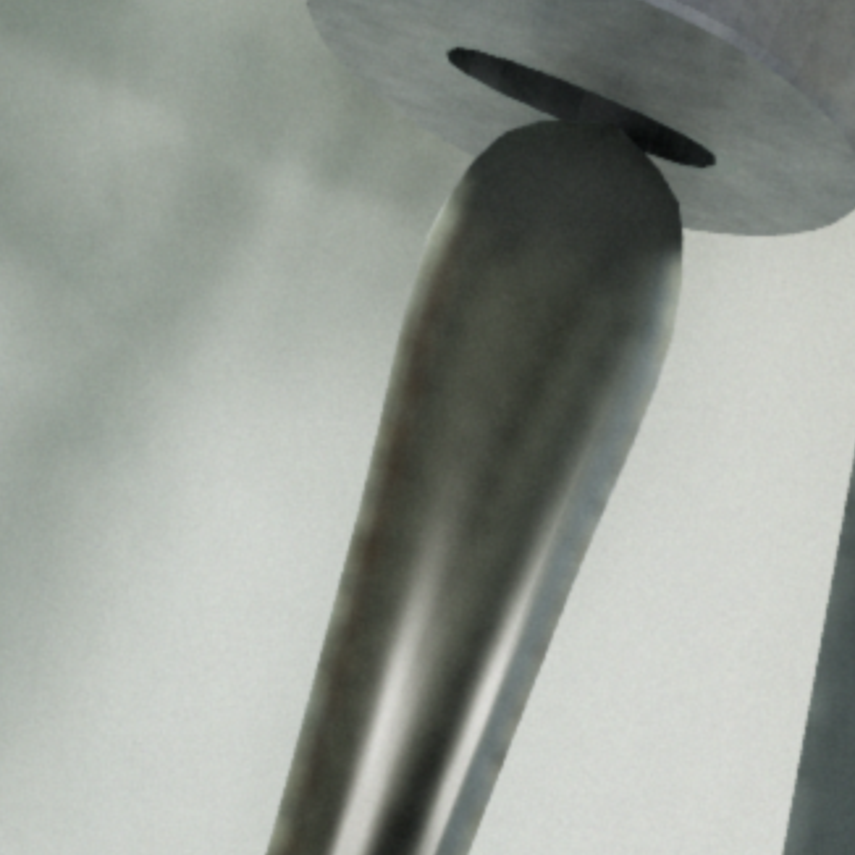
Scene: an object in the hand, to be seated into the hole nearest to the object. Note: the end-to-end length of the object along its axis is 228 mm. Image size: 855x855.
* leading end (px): (599, 137)
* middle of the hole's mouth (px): (582, 109)
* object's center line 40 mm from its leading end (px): (424, 701)
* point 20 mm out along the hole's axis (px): (481, 389)
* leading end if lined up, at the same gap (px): (576, 127)
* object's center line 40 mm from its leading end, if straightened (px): (395, 706)
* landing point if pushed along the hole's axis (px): (606, 118)
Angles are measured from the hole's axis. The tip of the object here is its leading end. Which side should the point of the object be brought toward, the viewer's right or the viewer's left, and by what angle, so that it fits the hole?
The viewer's right, 2°
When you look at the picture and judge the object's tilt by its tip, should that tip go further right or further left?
The tip should go further right.
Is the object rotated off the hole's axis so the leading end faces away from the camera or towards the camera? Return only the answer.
away
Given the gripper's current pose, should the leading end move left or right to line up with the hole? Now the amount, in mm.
left, 1.7 mm
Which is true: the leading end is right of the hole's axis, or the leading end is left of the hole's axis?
right
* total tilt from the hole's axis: 13°
